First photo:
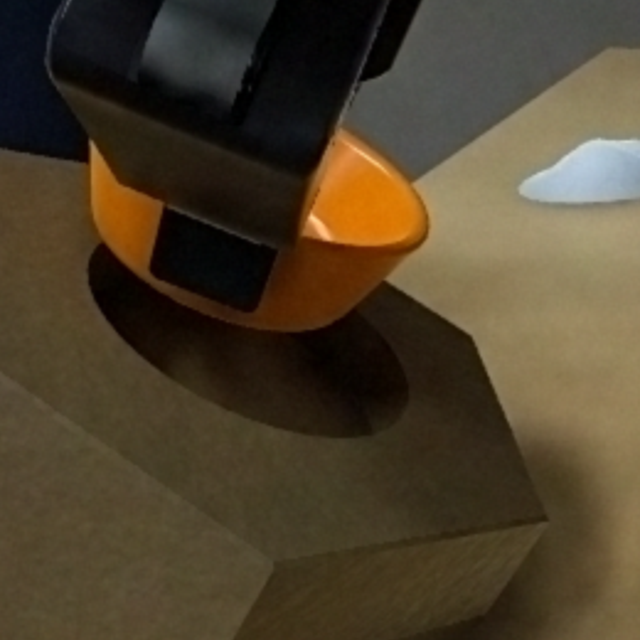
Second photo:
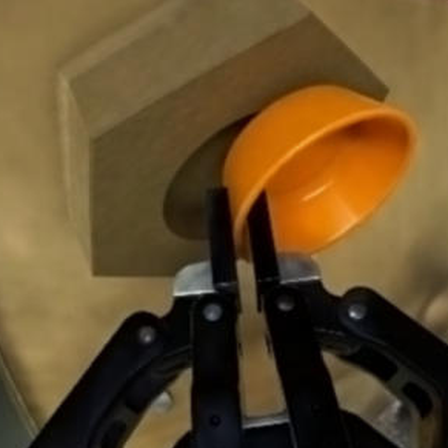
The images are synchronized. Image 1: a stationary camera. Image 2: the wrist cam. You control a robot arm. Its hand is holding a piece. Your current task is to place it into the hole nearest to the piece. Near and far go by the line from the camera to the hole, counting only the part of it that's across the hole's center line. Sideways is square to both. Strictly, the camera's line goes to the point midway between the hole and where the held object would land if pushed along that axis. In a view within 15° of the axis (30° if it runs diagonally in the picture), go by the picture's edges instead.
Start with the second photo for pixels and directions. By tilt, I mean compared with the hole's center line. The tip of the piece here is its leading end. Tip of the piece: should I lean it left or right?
Left.
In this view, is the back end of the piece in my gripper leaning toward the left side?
Yes
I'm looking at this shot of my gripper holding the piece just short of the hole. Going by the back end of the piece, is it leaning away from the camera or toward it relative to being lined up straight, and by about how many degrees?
Toward the camera, 3°
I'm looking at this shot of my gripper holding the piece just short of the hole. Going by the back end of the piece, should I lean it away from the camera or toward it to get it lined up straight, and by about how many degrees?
Away from the camera, 3°
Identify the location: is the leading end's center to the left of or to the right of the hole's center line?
right
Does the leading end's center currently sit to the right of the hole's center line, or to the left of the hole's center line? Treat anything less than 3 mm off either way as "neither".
right
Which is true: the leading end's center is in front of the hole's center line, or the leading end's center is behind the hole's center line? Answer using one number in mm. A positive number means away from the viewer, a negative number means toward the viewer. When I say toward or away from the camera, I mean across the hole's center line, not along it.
-4
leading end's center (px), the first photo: [224, 254]
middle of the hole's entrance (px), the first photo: [257, 323]
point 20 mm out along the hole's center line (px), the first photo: [297, 246]
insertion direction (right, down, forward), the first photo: [-0.47, 0.82, 0.33]
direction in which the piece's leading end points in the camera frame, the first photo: [-0.44, 0.81, 0.38]
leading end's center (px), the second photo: [292, 147]
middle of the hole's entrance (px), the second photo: [248, 180]
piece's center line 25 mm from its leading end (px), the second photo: [328, 193]
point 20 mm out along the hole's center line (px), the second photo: [275, 217]
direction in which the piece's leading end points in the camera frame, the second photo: [-0.49, -0.67, 0.56]
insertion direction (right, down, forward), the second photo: [-0.53, -0.67, 0.52]
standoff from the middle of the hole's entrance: 3 mm
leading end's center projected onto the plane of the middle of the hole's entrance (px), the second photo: [288, 141]
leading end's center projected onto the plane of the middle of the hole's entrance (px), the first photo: [218, 266]
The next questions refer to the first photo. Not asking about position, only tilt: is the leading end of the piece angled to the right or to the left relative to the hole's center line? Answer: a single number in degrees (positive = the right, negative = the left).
2
